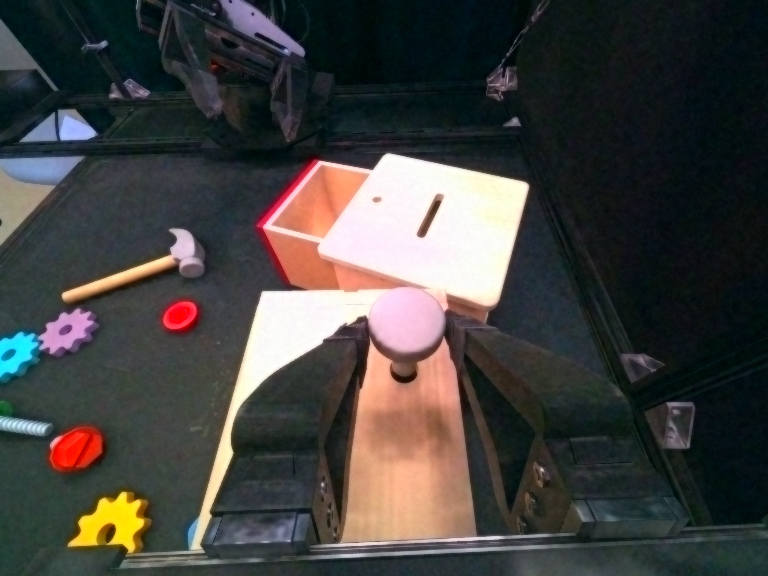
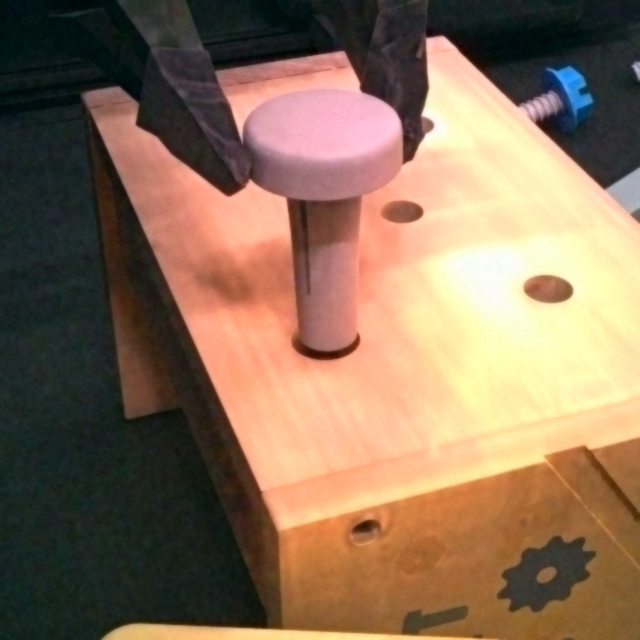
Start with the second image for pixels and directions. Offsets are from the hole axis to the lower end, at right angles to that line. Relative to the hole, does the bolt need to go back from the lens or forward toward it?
Back from the lens, 1.6 mm.

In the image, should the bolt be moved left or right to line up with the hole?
Left

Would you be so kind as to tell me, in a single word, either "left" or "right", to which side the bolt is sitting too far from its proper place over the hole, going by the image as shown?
right

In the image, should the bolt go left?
Yes
